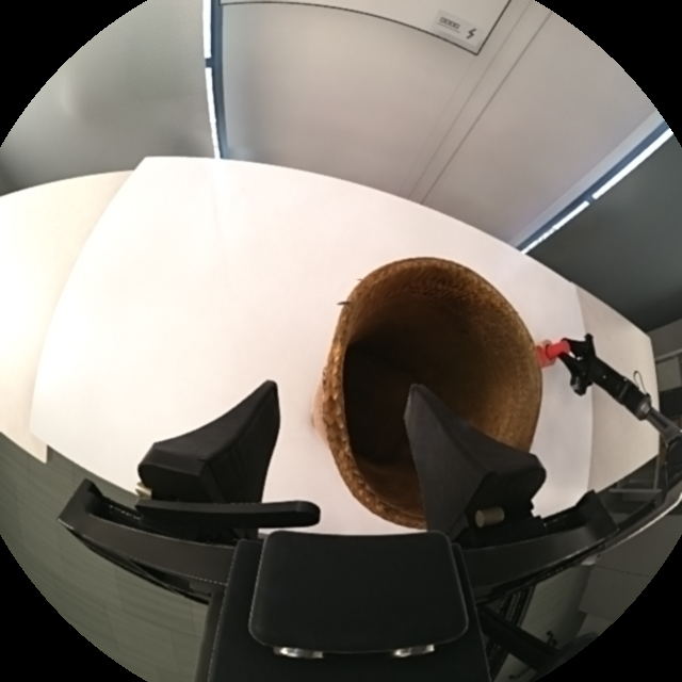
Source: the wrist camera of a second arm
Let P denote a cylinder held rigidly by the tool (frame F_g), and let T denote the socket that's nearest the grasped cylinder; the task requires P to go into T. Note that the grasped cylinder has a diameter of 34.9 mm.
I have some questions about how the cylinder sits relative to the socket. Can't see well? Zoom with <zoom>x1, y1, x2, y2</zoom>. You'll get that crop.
<zoom>510, 290, 620, 400</zoom>
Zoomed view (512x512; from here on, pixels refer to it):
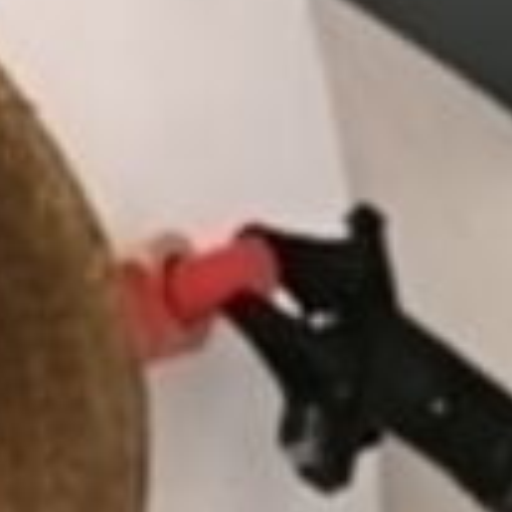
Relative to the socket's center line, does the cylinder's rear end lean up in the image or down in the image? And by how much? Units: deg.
1 degree down
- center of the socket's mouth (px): (182, 290)
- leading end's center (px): (189, 292)
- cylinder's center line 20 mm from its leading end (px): (218, 283)
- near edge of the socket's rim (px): (163, 297)
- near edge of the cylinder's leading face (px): (172, 298)
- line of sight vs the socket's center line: 57 degrees
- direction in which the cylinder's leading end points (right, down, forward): [-0.19, 0.27, 0.94]
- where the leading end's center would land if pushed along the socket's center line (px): (186, 293)
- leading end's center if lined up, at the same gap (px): (185, 289)
